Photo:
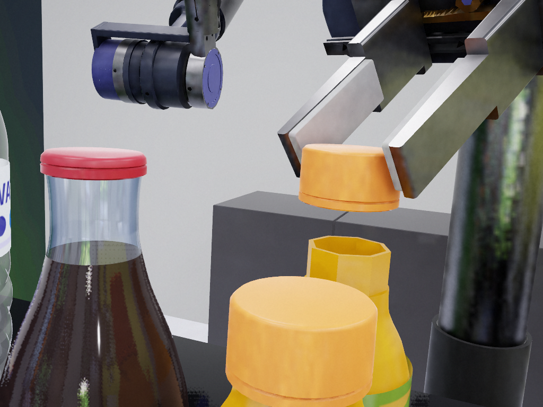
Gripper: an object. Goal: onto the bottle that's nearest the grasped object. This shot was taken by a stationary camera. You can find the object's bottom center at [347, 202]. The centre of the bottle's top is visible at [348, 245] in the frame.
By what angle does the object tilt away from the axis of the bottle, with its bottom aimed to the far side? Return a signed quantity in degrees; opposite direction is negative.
0
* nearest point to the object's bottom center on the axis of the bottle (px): [352, 204]
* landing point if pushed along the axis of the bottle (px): [344, 243]
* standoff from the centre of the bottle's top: 14 mm
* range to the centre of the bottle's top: 17.8 cm
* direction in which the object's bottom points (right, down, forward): [-0.06, 0.98, 0.18]
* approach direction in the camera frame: [-0.06, 0.98, 0.18]

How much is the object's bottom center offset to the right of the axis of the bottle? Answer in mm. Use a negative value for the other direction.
-1
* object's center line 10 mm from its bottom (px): [350, 172]

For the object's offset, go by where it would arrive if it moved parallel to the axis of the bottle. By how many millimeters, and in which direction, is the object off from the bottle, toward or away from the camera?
3 mm away from the camera

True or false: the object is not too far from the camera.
False
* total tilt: 0°
